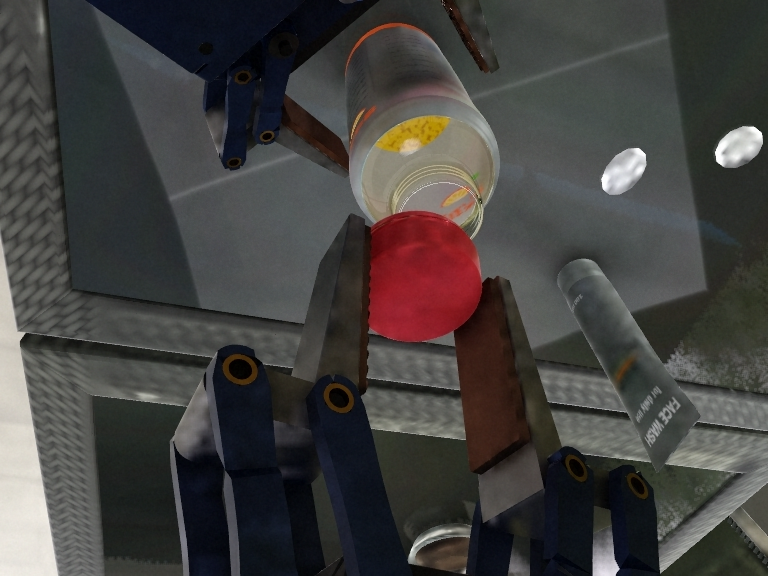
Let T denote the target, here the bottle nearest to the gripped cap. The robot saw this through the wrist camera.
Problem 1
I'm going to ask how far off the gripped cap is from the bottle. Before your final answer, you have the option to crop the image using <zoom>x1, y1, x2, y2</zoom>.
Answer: <zoom>260, 50, 560, 350</zoom>
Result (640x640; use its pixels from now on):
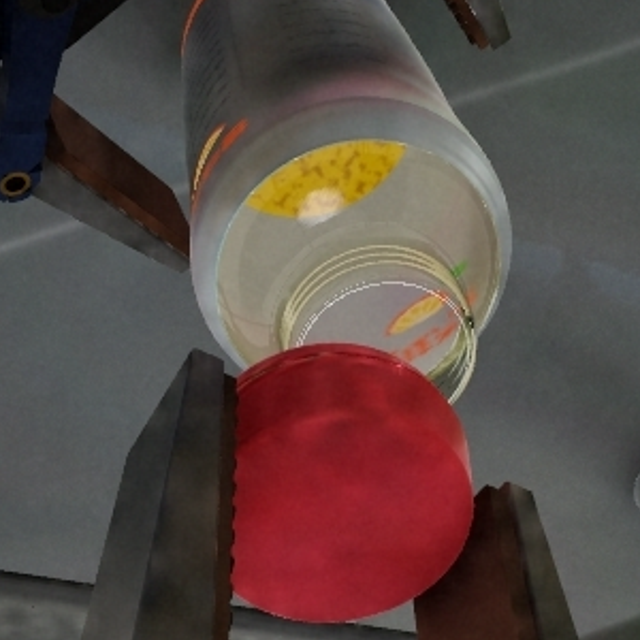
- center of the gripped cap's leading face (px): [324, 449]
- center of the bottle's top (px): [383, 362]
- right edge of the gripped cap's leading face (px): [450, 418]
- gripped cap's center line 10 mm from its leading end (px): [331, 491]
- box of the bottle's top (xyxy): [290, 276, 476, 439]
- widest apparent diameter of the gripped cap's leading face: 257 px
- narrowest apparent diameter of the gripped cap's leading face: 207 px
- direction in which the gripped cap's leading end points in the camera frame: [-0.06, -0.62, 0.78]
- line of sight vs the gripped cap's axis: 36°
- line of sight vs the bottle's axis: 32°
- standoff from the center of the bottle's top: 20.5 mm
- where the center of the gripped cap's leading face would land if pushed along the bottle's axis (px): [309, 377]

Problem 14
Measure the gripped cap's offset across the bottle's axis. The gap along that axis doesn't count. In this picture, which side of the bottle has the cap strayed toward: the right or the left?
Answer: It has strayed toward the left.

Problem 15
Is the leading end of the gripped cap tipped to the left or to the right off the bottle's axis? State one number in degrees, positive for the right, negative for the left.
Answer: 1

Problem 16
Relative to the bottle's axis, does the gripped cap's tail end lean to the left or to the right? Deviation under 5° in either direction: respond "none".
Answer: none
